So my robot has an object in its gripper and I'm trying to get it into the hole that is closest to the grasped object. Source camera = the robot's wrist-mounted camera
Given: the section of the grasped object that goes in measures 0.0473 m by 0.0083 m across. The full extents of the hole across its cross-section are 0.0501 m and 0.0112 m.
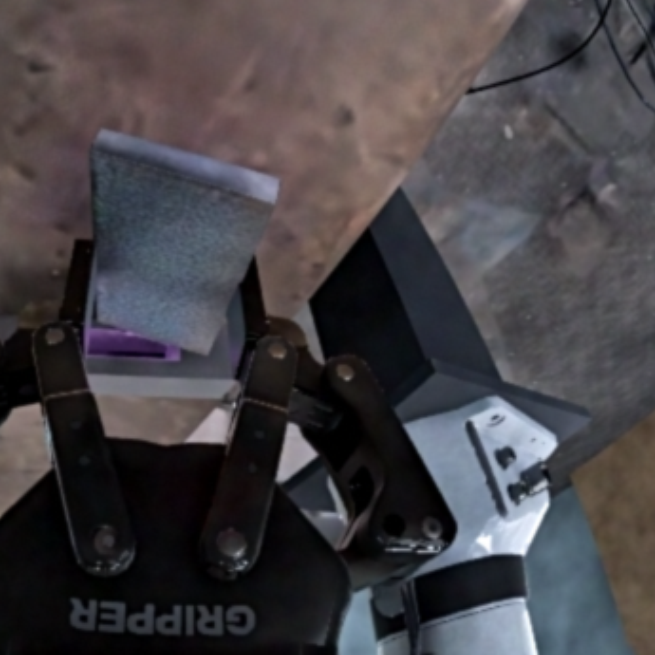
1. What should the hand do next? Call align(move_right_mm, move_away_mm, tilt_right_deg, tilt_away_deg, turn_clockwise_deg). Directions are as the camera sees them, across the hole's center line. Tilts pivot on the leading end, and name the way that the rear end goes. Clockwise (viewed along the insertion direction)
align(-16.8, -4.1, 0, -4, -15)
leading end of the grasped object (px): (154, 330)
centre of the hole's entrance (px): (113, 343)
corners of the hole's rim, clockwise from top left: (55, 328), (171, 333), (171, 358), (53, 353)
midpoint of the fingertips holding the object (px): (163, 263)
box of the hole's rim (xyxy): [53, 328, 171, 358]
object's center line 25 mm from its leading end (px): (160, 305)
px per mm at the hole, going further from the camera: 2.3
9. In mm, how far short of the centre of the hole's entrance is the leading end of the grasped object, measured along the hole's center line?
Can't tell exactly at this size: probably 5 to 30 mm. A closer look would help.
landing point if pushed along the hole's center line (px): (153, 338)
